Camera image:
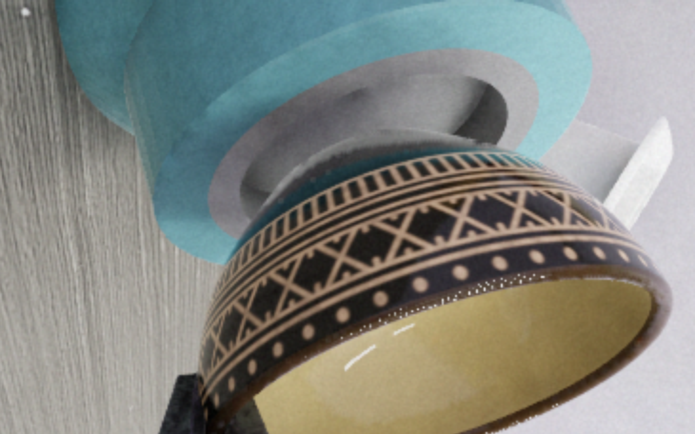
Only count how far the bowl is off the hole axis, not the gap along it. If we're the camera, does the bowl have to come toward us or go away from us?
away from us
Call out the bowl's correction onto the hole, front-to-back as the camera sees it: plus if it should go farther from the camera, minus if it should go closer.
+20 mm
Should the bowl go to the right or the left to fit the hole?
It should go to the right.
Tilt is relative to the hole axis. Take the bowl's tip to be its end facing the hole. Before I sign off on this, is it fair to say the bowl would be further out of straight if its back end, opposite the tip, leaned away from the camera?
No
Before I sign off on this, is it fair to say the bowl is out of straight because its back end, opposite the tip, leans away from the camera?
No
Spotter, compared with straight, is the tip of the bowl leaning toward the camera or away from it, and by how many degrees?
Away from the camera, 6°
